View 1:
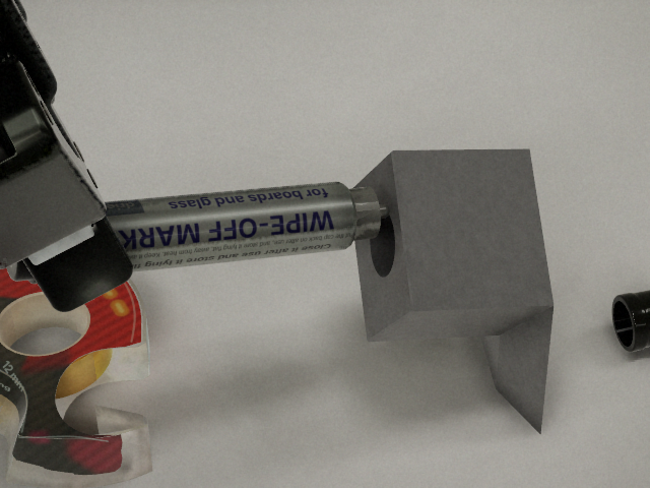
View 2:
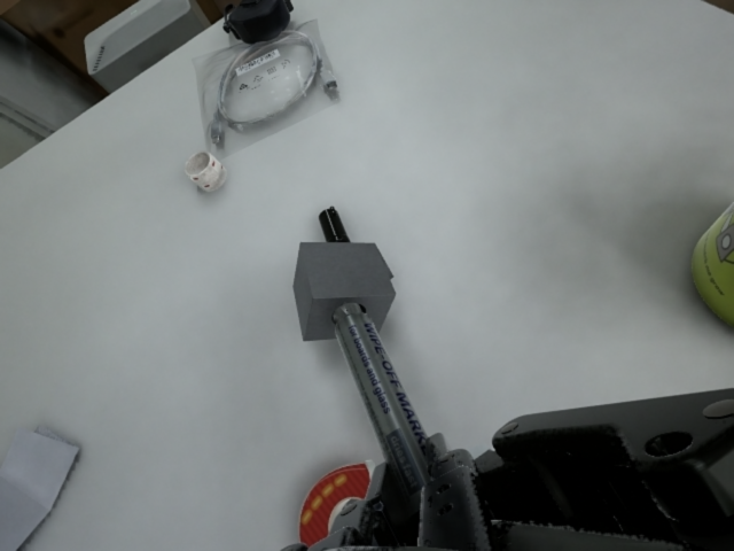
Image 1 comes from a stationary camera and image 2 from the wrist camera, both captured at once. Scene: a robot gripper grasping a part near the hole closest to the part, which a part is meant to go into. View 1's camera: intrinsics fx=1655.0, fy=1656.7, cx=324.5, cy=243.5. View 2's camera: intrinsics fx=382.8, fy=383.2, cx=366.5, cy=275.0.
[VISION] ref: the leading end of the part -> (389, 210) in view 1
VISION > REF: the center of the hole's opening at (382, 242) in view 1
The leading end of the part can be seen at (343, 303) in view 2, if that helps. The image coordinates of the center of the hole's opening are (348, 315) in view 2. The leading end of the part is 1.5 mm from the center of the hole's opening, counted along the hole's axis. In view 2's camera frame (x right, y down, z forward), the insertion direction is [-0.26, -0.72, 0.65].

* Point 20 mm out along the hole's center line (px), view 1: (314, 244)
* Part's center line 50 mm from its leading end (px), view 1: (216, 227)
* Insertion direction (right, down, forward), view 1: [0.94, -0.03, 0.33]
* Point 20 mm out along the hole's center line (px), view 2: (358, 346)
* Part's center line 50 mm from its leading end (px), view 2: (380, 388)
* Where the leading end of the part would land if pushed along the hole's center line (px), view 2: (342, 301)
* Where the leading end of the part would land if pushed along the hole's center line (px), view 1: (394, 210)
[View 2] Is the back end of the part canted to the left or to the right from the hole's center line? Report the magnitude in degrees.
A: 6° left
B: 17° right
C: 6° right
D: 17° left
C
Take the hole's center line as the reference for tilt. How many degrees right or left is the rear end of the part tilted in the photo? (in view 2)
6° right.
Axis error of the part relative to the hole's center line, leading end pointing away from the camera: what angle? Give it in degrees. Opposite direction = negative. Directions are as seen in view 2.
+1
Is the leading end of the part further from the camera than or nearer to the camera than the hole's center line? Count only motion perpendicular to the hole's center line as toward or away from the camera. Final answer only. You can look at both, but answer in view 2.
Nearer
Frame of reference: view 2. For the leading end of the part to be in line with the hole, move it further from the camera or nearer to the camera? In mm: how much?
Further, 12.9 mm
